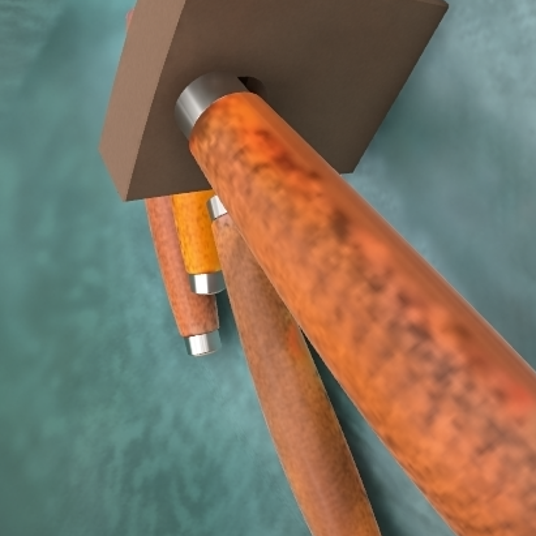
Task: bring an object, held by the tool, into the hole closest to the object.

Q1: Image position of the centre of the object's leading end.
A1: [204, 97]
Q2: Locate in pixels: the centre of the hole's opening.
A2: [232, 108]
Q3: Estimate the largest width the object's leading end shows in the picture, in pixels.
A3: 74 px
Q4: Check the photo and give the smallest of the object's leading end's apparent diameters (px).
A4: 48 px
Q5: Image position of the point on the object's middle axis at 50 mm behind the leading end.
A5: [327, 253]
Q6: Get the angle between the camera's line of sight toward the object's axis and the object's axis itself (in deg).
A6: 49°
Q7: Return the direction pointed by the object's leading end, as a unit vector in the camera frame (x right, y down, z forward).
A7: [-0.64, -0.72, 0.28]
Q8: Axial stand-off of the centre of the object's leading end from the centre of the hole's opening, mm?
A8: 1.8 mm
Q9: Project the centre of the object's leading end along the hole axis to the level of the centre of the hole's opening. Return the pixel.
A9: [201, 93]
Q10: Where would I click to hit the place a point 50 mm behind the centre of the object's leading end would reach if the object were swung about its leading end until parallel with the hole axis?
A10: [314, 256]
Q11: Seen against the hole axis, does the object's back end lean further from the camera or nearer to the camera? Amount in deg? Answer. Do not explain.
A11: further, 3°
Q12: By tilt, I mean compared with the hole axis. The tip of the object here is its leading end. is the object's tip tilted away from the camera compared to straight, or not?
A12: no
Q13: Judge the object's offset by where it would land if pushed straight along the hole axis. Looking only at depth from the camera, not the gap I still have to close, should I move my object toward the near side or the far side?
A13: Toward the far side.
